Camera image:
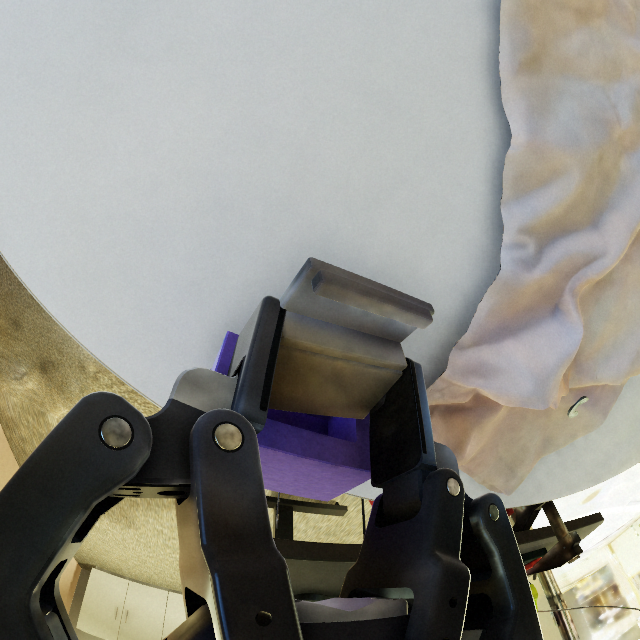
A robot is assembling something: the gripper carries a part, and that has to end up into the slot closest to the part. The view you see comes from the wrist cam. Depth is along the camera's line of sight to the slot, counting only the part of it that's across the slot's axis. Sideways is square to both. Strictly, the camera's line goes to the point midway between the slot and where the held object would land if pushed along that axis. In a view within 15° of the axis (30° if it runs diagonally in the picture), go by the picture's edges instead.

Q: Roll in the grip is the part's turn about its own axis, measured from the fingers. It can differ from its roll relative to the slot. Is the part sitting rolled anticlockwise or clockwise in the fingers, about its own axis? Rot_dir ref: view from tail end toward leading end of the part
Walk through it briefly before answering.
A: Across its leading end, its midline runs from (302, 362) to (309, 415)
Square in the fingers, that would run from (308, 364) to (303, 413)
So it's rolled about 12° anticlockwise
So: Anticlockwise
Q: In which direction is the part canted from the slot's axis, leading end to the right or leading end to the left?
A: Left
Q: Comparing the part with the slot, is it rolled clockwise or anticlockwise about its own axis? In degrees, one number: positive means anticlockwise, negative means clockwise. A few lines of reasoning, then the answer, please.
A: Across its leading end, its midline runs from (302, 362) to (309, 415)
Matched to the slot, that would run from (308, 364) to (303, 413)
So it's rolled about 12° anticlockwise
So: 12
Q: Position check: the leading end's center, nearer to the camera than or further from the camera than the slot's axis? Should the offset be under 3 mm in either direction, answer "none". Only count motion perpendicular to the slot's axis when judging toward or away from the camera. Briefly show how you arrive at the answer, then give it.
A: Leading end at (305, 387), slot at (301, 402)
Gap along the axis ≈ 6.7 mm
Pushed straight in, it lands at (297, 397)
Its miss has a component of 0.7 px further from the camera
Scale that way ≈ 2.22 px/mm
Offset = 0.7 / 2.22 = 0.3 mm
So: none
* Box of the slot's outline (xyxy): [234, 358, 356, 443]
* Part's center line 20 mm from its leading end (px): (339, 356)
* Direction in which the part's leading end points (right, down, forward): [-0.51, 0.59, 0.63]
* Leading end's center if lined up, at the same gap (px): (310, 392)
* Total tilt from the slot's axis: 5 degrees
